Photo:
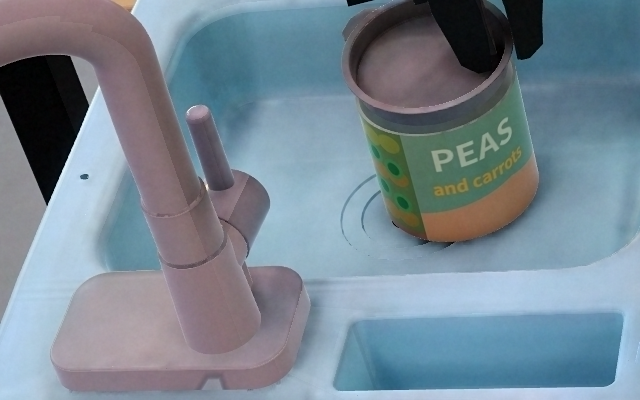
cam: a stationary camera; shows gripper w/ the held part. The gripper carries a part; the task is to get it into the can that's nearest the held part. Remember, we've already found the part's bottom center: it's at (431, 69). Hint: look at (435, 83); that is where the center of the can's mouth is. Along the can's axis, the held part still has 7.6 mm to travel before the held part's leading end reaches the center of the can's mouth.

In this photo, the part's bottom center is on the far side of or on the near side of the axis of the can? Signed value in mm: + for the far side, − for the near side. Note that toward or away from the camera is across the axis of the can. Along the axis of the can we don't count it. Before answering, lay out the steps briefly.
Bottom at (431, 69), can at (435, 83)
Gap along the axis ≈ 7.6 mm
Pushed straight in, it lands at (435, 84)
Its miss has a component of 1.5 px to the near side
Scale that way ≈ 1.56 px/mm
Offset = 1.5 / 1.56 = 1.0 mm
Answer: -1.0

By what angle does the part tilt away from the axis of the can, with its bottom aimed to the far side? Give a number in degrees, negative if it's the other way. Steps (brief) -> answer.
Bottom at (431, 69)
10 mm back along its center line: (426, 50)
If it were straight, that would be at (426, 48)
The difference has a component of 1.9 px to the near side
At about 1.55 px/mm, that's 1.9 / 1.55 = 1.2 mm
Its tail end leans asin(1.2 / 10) = 7° that way, so its bottom points to the far side
Answer: 7
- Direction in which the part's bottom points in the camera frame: [0.22, 0.66, 0.72]
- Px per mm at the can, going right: 2.6
